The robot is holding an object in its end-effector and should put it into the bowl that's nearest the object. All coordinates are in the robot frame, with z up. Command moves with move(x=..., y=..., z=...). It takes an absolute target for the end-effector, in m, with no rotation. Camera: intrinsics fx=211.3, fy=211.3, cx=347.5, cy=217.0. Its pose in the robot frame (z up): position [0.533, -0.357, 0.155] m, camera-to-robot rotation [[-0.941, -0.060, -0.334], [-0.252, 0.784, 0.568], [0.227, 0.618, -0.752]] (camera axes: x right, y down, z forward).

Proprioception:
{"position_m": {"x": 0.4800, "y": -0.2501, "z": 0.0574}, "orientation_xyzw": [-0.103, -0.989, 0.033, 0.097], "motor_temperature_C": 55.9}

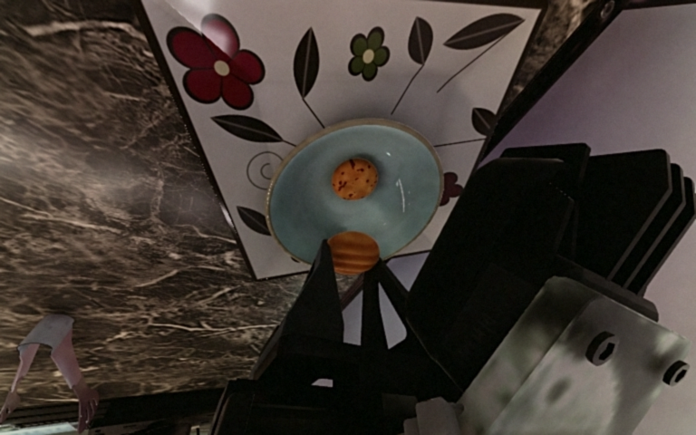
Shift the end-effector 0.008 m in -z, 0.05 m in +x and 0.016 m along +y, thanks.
move(x=0.5300, y=-0.2341, z=0.0494)
